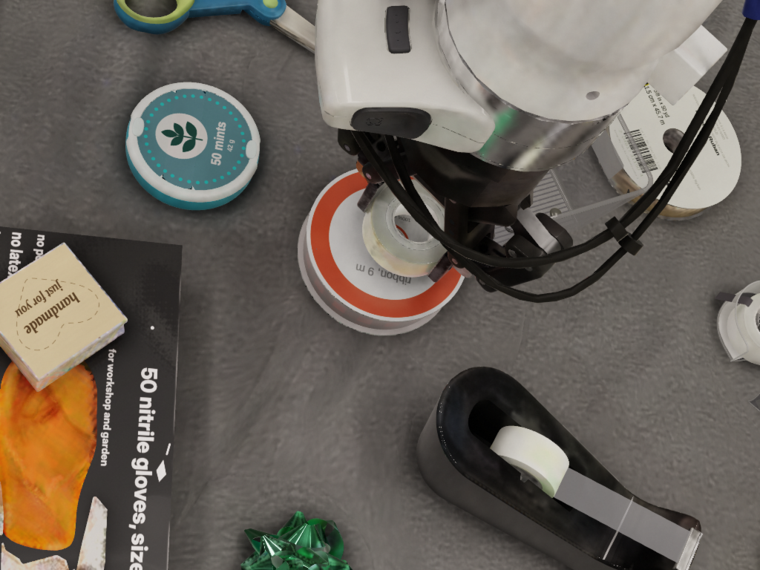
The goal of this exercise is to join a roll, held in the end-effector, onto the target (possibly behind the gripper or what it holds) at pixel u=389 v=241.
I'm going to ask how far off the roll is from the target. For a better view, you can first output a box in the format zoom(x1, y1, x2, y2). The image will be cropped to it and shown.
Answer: zoom(250, 80, 550, 380)
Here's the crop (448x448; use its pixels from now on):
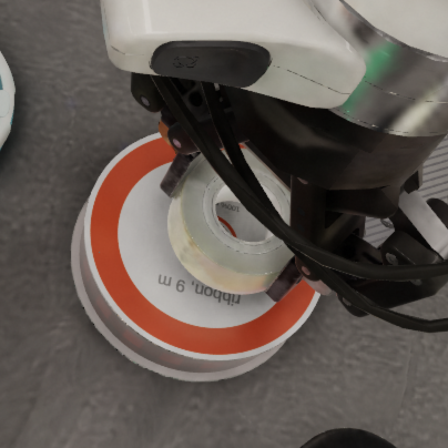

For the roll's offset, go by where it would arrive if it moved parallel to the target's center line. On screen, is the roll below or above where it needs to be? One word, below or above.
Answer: below

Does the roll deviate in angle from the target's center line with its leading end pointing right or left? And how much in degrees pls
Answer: 1° right

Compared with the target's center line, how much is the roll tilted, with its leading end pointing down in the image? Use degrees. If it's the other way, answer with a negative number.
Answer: 0

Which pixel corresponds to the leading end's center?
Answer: [237, 233]

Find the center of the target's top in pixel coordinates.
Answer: [207, 241]

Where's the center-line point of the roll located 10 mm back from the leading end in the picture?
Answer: [245, 222]

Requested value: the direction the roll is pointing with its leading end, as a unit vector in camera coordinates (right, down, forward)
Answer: [-0.27, 0.37, 0.89]

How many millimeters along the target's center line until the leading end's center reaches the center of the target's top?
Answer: 12 mm

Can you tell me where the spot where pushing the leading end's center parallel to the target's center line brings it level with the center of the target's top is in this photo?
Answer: [227, 246]

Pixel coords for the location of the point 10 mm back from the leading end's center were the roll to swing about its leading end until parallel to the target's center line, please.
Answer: [245, 223]
